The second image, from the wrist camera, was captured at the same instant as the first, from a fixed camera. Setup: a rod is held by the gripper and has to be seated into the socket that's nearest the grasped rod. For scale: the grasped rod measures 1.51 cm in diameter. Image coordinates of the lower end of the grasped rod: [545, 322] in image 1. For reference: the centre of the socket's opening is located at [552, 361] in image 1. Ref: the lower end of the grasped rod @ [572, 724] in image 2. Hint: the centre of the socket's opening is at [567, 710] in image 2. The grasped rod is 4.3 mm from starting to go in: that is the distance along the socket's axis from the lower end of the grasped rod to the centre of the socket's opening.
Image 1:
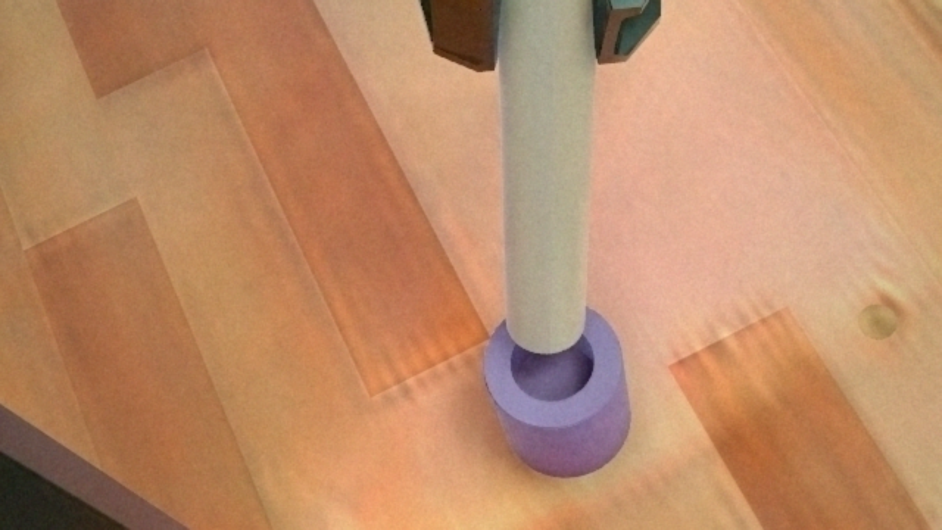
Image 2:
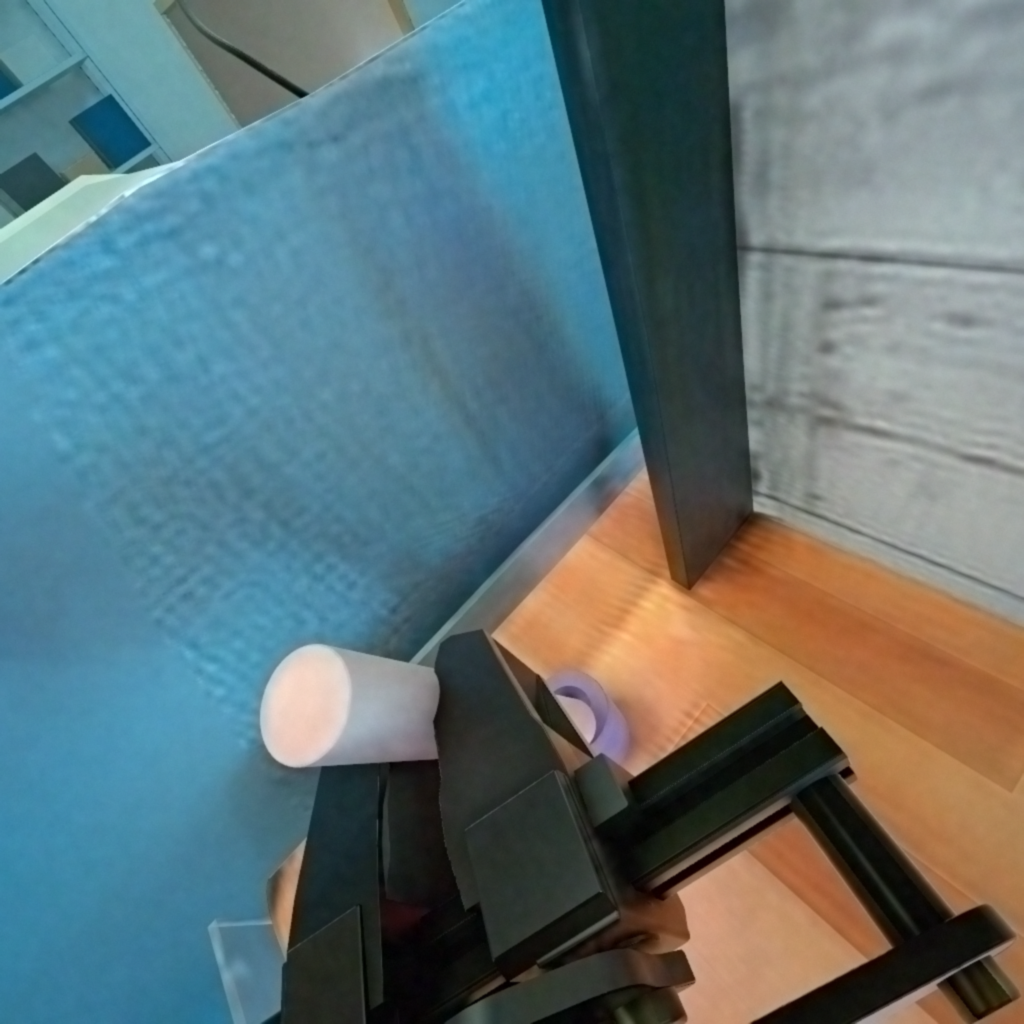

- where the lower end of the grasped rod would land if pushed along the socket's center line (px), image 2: [576, 727]
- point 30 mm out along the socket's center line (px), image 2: [536, 678]

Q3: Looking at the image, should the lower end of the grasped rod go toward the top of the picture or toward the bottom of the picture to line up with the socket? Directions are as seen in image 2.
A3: up

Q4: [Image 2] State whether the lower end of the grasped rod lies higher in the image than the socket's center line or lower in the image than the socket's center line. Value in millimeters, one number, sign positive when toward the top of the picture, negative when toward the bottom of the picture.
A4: -6
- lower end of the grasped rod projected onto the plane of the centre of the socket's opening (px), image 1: [547, 331]

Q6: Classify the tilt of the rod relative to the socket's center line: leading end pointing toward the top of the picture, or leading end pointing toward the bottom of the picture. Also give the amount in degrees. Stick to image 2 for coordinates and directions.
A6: 14° up

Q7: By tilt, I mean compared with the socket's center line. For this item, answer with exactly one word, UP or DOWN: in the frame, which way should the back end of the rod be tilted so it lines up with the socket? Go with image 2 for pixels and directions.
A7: UP

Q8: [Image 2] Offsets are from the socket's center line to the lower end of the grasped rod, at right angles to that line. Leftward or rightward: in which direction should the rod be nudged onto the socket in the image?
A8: Leftward

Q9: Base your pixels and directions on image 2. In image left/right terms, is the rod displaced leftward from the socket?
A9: No
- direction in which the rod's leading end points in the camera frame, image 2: [0.40, 0.36, 0.84]
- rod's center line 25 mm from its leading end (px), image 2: [545, 721]
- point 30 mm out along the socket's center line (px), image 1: [534, 297]

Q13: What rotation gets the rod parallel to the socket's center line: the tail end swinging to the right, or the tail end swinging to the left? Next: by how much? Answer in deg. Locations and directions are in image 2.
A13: 2° right

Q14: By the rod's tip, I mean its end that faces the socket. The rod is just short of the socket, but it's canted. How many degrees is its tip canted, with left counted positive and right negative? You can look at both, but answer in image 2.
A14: -2°
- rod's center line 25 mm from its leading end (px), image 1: [545, 240]

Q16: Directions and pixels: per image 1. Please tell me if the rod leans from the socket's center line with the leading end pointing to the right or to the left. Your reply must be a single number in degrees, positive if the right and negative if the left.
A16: -9
